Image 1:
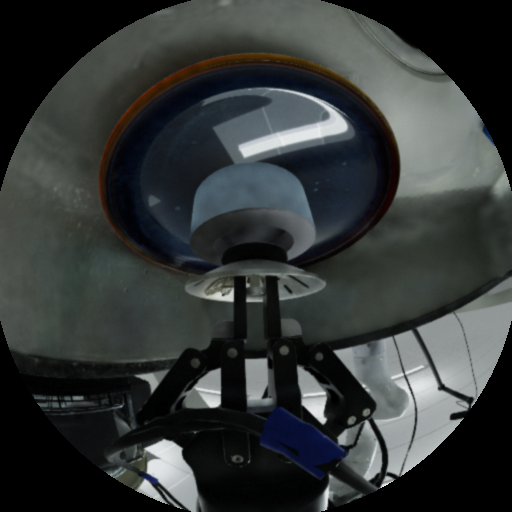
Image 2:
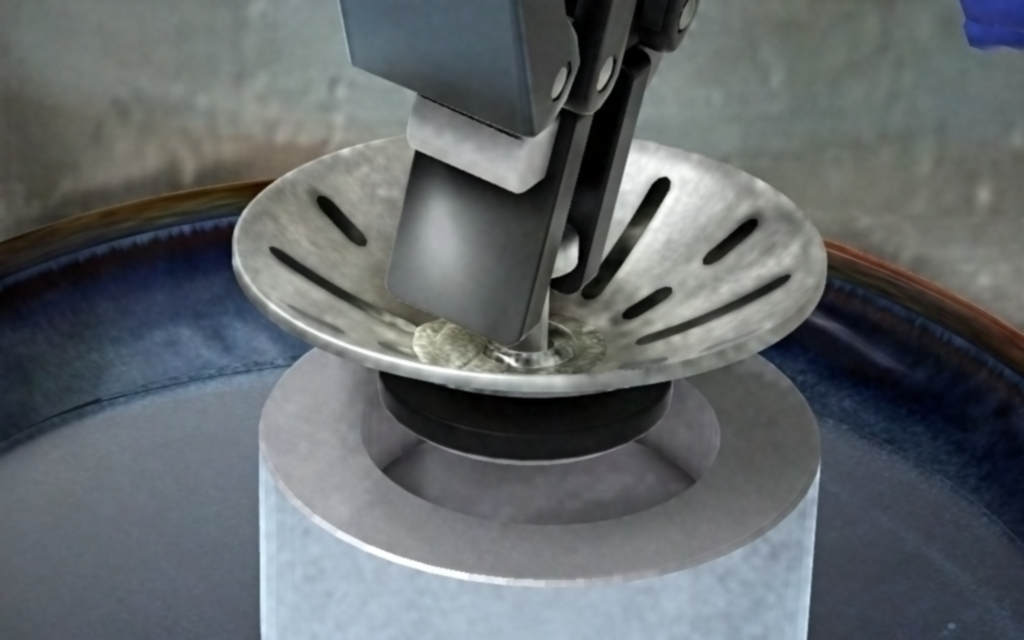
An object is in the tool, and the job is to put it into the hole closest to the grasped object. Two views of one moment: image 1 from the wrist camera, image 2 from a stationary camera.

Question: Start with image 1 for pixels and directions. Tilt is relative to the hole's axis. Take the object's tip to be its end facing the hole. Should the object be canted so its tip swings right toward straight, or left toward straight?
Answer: Left

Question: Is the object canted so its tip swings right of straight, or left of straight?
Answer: Right

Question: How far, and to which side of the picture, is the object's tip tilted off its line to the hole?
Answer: 3° to the right

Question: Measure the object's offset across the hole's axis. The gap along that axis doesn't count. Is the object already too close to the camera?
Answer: No
